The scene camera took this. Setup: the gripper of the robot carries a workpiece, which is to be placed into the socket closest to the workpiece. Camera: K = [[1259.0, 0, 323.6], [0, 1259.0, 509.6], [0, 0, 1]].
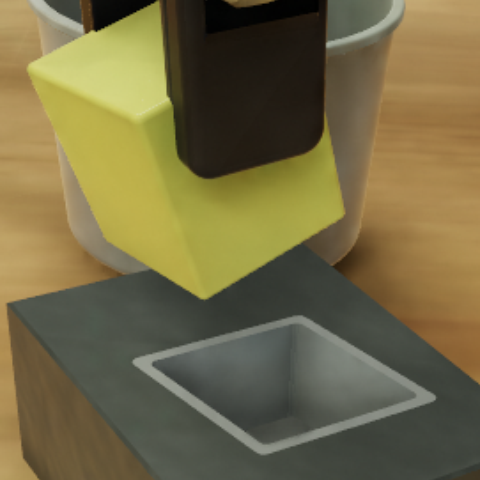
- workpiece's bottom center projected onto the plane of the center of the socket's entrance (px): (222, 334)
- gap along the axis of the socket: 20 mm
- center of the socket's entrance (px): (283, 379)
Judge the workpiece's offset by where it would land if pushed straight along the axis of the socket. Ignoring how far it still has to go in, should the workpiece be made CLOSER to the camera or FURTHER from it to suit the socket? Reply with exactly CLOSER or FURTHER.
CLOSER
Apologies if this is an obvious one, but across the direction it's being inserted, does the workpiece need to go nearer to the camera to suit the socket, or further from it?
nearer
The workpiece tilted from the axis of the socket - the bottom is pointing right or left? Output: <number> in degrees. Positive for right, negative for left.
+16
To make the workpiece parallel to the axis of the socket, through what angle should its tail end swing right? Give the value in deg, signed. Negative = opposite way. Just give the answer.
+16
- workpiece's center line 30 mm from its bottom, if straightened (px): (226, 46)
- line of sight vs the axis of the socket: 57°
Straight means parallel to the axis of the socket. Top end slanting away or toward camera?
toward
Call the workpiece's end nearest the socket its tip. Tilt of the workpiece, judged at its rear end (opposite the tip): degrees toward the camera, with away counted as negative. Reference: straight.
11°
